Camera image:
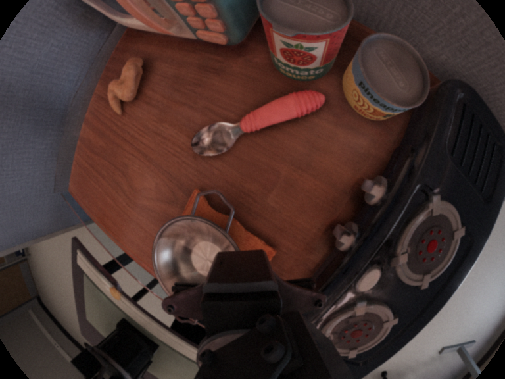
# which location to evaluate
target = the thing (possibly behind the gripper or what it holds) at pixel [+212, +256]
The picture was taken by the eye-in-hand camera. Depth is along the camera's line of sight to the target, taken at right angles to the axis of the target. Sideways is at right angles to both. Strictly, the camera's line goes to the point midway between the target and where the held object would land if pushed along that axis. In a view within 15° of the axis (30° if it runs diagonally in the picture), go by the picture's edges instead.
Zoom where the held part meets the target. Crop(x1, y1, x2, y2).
crop(110, 120, 340, 350)
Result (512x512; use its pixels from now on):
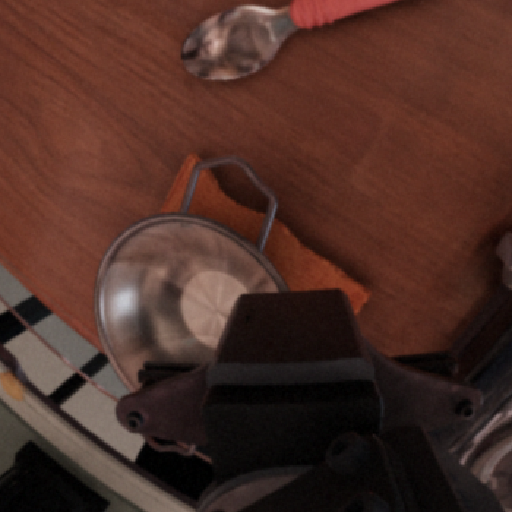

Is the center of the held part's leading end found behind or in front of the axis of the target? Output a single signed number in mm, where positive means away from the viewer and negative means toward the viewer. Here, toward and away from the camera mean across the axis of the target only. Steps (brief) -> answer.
Leading end at [218, 311], target at [227, 305]
Gap along the axis ≈ 9.2 mm
Pushed straight on, it lands at [225, 302]
Its miss has a component of 0.3 px toward the viewer
Scale that way ≈ 1.66 px/mm
Offset = 0.3 / 1.66 = 0.2 mm
=> -0.2

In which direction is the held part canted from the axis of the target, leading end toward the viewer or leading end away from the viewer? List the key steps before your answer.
If it were straight, the held part would be seen about 36° from end-on
It's seen about 32° from end-on
Its back end leans 36 - 32 = 4° toward the viewer, so its leading end points away from the viewer
=> Away

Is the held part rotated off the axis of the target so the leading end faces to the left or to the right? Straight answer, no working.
Right

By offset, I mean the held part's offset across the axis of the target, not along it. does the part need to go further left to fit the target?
no

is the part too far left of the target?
yes
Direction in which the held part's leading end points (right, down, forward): [0.23, 0.00, 0.97]
